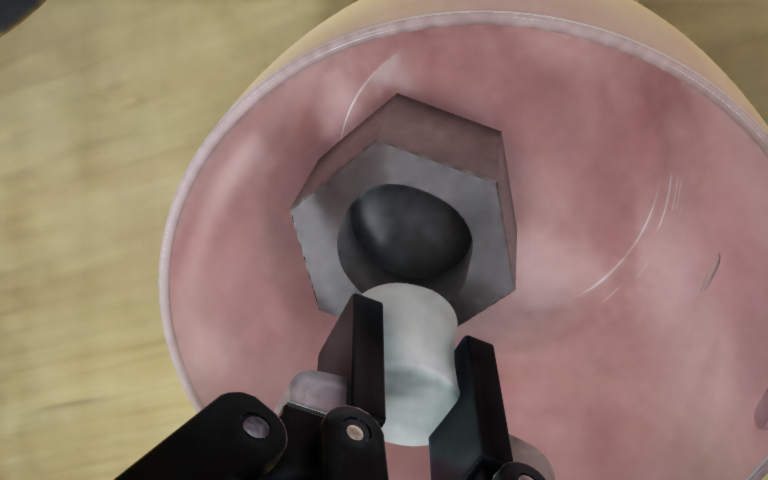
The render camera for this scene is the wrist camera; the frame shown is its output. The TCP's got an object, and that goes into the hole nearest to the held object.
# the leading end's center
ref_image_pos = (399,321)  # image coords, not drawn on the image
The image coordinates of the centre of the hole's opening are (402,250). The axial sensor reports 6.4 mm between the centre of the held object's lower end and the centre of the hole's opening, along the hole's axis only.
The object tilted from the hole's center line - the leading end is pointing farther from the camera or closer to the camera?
Closer
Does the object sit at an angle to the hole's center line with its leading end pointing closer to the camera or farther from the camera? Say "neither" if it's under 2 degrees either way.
Closer
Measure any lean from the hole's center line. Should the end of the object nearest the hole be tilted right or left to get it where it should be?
right
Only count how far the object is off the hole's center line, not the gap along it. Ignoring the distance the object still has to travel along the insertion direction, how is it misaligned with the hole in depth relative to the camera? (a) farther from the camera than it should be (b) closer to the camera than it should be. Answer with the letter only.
a
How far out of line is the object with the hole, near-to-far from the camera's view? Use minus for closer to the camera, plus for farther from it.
+16 mm
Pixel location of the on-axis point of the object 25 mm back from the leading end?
(398,398)
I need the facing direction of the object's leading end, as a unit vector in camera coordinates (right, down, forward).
[0.03, -0.62, 0.78]
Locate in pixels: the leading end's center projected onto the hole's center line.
(398,263)
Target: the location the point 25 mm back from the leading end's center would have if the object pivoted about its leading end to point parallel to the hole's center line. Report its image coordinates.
(384,383)
